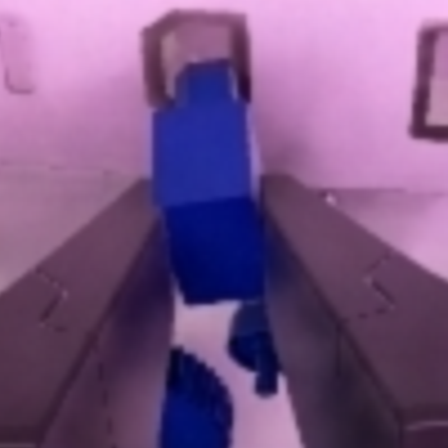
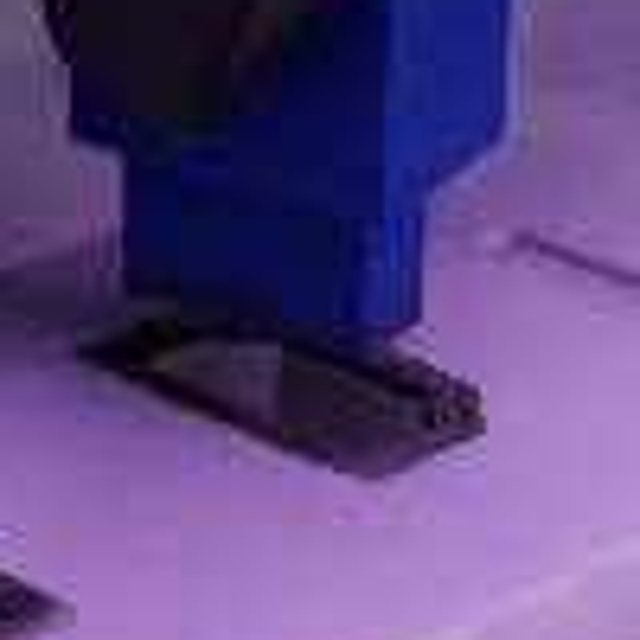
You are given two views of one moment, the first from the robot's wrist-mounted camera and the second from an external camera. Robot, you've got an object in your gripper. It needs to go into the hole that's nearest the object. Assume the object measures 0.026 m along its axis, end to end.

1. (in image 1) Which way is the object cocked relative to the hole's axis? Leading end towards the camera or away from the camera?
away

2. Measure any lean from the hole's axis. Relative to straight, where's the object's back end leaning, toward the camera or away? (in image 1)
It's leaning toward the camera.

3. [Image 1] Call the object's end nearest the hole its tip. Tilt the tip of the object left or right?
Right

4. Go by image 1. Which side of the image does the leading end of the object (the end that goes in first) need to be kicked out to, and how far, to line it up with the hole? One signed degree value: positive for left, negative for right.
-8°

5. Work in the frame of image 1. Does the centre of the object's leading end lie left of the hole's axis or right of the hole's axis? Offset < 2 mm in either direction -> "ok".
right
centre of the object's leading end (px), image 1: (211, 104)
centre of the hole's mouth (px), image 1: (196, 71)
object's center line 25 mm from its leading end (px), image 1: (217, 246)
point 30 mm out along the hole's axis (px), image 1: (167, 237)
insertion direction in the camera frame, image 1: [0.03, -0.63, 0.78]
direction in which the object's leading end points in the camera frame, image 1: [-0.12, -0.62, 0.78]
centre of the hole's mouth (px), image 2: (297, 382)
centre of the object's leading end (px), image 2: (280, 296)
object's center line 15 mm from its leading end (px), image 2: (283, 63)
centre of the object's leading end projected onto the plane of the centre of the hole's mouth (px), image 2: (268, 396)
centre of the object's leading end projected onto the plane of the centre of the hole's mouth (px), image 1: (216, 71)
